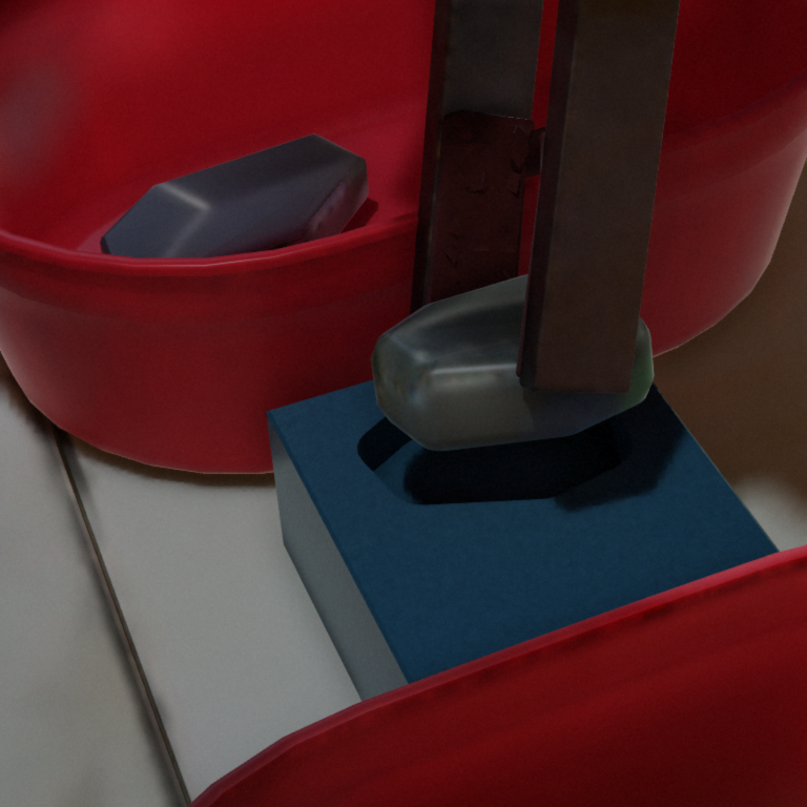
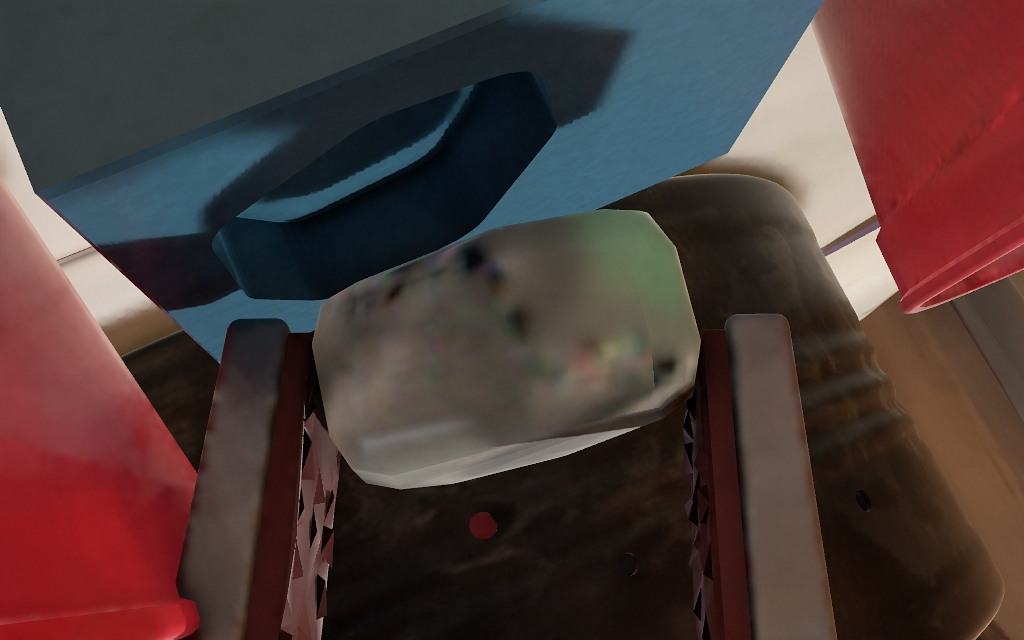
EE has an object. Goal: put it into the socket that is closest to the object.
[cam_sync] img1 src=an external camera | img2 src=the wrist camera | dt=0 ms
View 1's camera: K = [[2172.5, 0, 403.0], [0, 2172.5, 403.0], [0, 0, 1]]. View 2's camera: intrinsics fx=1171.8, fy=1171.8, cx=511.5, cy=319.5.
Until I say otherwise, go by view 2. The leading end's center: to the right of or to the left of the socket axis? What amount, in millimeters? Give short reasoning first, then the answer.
Leading end at x=487, y=280, socket at x=395, y=207
Gap along the axis ≈ 11.1 mm
Pushed straight in, it lands at x=441, y=179
Its miss has a component of 52.5 px to the right
Scale that way ≈ 10.17 px/mm
Offset = 52.5 / 10.17 = 5.2 mm
So: Right, 5.2 mm

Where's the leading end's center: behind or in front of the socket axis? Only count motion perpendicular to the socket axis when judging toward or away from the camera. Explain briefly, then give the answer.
View 2: leading end at x=487, y=280, socket at x=395, y=207
View 1: leading end at x=517, y=406, socket at x=494, y=441
Let g be the gap along the axis, d the offset away from view 2's camera, and s the offset to the right in view 2
s ≈ 5.2 mm
In view 2 it looks 9.9 mm out along the axis: 0.95 g + 0.3 d - 0.01 s = 9.9
In view 1 it looks 4.2 mm across the axis (right is positive): -0.89 d + 0.46 s = 4.2
Solving: g = 11.1 mm, d = -2.0 mm
So: In front
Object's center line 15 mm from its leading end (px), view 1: x=506, y=331
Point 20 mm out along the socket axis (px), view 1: x=490, y=354
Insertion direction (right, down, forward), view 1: [0.06, 0.75, 0.66]
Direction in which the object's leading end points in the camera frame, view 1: [0.14, 0.85, 0.51]
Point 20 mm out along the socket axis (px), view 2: x=478, y=389
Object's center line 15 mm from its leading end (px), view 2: x=523, y=432
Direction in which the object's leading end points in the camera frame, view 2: [-0.23, -0.96, 0.19]
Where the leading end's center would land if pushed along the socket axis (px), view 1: x=518, y=454
